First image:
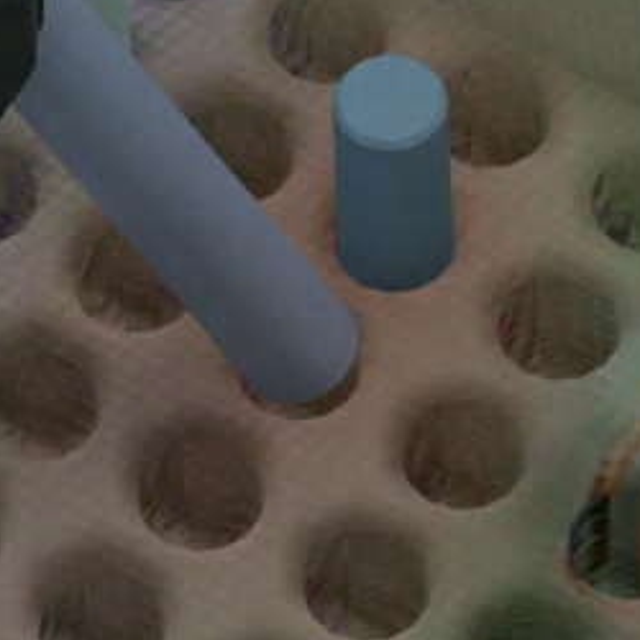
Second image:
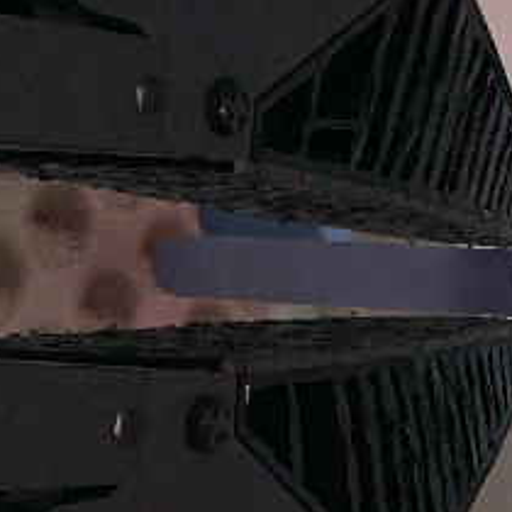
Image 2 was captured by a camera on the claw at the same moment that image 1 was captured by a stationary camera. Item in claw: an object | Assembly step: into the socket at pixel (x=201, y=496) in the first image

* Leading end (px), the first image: (300, 347)
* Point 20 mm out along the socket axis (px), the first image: (190, 343)
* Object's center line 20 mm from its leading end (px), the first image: (197, 227)
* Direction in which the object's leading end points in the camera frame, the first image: [0.36, 0.40, 0.84]
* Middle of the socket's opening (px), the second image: (105, 321)
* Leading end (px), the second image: (183, 265)
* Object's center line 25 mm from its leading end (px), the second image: (298, 271)
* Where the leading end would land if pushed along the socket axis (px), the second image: (166, 264)
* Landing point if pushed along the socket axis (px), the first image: (301, 367)

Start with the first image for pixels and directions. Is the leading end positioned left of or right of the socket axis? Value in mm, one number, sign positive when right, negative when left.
+7.5

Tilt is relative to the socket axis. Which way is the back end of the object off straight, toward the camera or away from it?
Toward the camera, by 5°.

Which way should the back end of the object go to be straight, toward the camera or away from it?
Away from the camera, by 5°.

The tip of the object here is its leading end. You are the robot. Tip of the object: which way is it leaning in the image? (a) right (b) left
a

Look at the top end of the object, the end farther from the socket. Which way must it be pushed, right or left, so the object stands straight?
Right

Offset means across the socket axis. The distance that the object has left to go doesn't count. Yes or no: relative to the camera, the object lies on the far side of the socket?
Yes

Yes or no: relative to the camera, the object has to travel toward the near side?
Yes
